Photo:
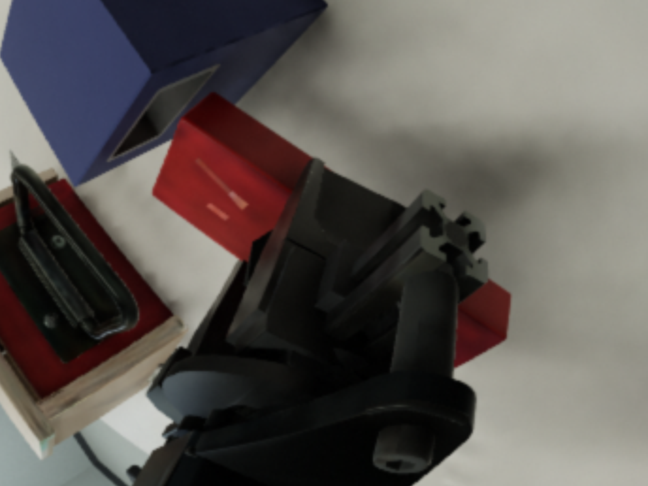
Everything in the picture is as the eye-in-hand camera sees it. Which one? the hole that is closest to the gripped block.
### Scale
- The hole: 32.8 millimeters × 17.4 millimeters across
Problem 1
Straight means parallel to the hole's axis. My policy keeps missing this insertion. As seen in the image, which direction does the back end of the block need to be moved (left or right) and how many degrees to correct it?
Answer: Left, 19 degrees
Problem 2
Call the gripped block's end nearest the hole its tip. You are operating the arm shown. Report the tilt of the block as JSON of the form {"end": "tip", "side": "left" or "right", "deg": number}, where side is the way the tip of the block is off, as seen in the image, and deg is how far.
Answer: {"end": "tip", "side": "left", "deg": 19}
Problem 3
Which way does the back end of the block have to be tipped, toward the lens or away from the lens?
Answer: Away from the lens
